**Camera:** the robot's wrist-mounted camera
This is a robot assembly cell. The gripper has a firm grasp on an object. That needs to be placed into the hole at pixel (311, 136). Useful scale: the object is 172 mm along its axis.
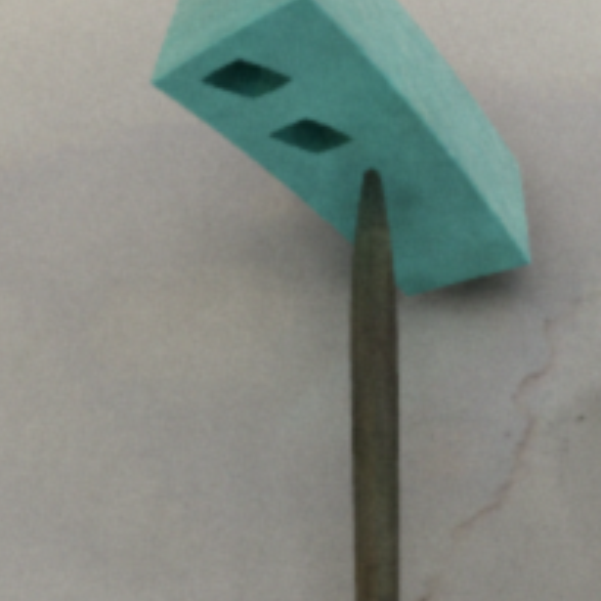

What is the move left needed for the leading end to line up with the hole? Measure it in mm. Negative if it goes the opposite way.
10.3
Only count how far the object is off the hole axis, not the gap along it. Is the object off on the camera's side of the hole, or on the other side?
the other side
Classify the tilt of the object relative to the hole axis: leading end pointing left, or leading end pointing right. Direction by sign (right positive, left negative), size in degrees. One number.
-0.6
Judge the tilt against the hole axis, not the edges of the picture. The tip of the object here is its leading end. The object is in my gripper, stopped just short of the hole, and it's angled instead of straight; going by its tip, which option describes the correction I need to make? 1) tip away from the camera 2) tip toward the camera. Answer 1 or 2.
2
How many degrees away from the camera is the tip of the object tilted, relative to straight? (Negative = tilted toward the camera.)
4.4°
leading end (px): (371, 170)
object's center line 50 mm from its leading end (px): (373, 379)
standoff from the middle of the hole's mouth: 2.7 mm
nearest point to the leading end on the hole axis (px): (311, 145)
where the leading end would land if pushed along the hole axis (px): (371, 161)
